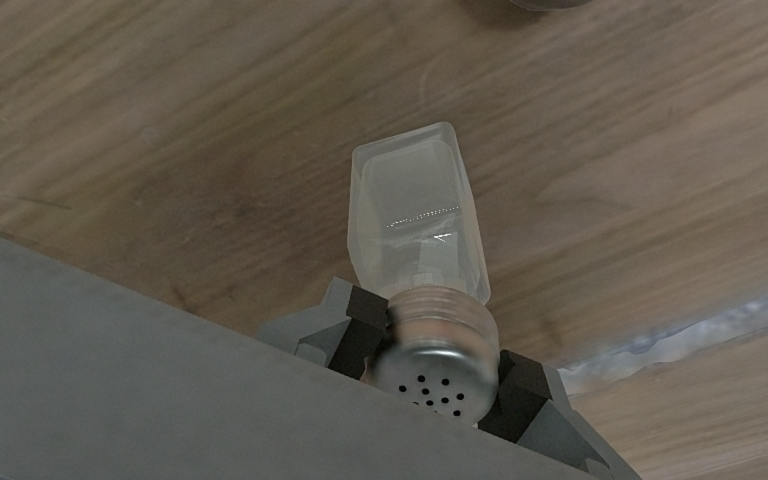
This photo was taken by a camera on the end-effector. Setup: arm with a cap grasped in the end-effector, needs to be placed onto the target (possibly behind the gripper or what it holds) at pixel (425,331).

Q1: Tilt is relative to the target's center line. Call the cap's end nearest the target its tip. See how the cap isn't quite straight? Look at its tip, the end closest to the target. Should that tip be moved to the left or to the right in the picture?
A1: Left

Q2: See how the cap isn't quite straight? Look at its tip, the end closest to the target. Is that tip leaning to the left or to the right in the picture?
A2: Right

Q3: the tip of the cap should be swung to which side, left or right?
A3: left

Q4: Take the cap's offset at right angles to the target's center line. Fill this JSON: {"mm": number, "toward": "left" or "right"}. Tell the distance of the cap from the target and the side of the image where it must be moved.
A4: {"mm": 2.2, "toward": "left"}

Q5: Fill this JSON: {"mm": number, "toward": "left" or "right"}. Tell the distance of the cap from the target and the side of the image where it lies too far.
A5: {"mm": 2.2, "toward": "right"}
